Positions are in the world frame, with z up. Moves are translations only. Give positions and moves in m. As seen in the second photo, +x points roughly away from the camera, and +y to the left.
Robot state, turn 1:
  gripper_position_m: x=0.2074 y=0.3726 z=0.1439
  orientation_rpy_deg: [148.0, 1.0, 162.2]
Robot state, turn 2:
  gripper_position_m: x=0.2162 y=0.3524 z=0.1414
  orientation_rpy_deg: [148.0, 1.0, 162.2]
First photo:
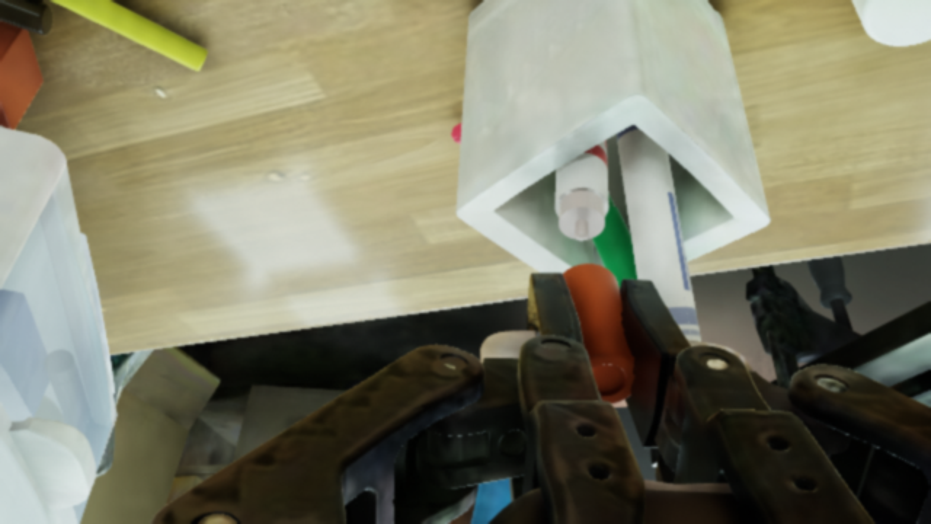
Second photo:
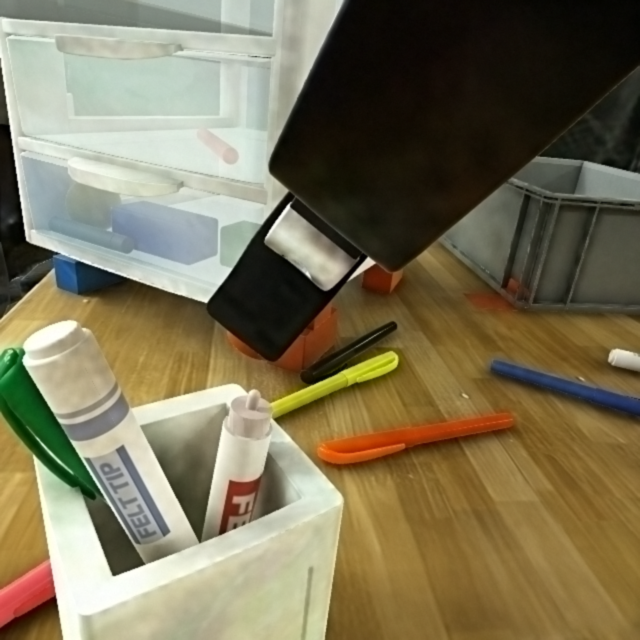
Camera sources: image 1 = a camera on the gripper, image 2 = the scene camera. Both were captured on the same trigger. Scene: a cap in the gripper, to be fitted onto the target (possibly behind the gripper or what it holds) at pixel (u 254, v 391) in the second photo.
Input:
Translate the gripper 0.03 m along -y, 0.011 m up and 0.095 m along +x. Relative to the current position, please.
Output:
x=0.0950 y=-0.0300 z=0.0110
